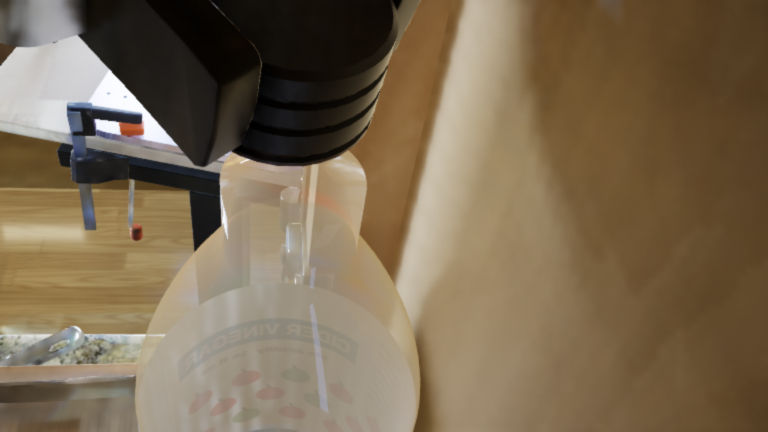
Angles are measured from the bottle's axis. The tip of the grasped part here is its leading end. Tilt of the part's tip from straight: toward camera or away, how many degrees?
Away, 6.5°
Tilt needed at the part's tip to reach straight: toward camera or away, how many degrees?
Toward, 6.5°
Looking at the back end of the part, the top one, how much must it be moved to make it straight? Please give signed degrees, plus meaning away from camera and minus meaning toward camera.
+6.5°
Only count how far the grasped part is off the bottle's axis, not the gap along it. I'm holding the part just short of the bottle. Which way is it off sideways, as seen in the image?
Left.
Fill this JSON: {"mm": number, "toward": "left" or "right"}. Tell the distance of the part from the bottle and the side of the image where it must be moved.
{"mm": 2.8, "toward": "right"}
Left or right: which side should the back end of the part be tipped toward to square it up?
Left
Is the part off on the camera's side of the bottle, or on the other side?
the other side
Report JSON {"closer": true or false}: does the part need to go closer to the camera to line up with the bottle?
{"closer": true}
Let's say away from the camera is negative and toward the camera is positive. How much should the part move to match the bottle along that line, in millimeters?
+4.2 mm
